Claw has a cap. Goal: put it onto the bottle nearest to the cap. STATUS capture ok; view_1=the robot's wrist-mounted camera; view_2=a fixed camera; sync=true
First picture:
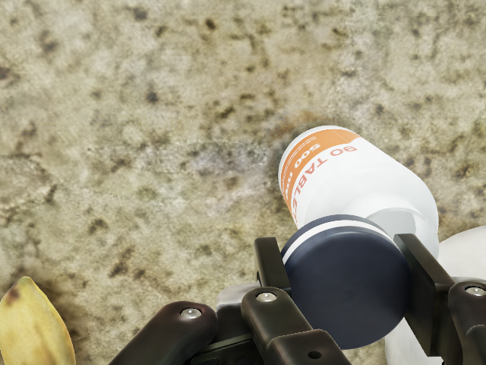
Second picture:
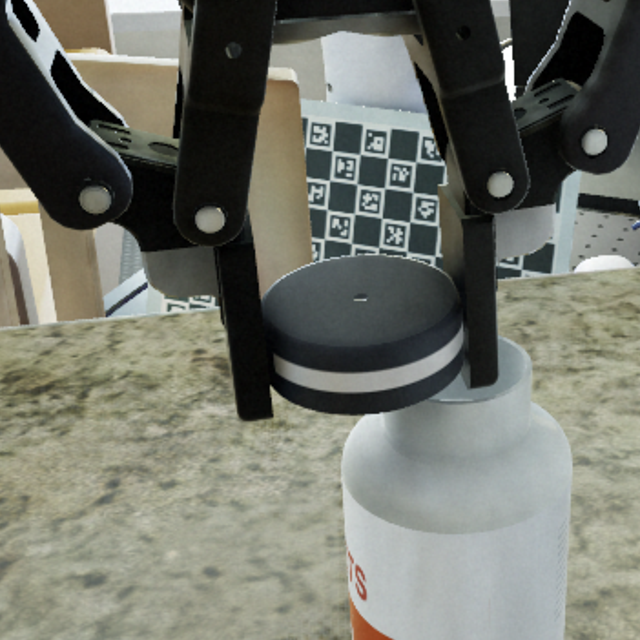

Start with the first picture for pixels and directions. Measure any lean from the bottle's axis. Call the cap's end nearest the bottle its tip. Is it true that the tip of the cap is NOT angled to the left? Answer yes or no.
yes

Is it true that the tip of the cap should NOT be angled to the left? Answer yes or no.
no

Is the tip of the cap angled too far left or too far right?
Too far right

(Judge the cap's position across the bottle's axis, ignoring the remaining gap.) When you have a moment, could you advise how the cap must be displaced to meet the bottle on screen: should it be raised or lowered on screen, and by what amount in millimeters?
Raised, 4 mm

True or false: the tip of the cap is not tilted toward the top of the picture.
False

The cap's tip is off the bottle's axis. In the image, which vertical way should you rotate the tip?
Down

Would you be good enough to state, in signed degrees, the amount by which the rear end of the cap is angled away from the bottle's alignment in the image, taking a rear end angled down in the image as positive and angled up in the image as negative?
+2.1°

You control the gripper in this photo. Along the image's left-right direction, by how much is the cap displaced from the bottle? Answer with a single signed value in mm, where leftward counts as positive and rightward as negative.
+19 mm

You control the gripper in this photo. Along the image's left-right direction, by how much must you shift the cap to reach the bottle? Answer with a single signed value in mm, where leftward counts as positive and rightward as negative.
-19 mm
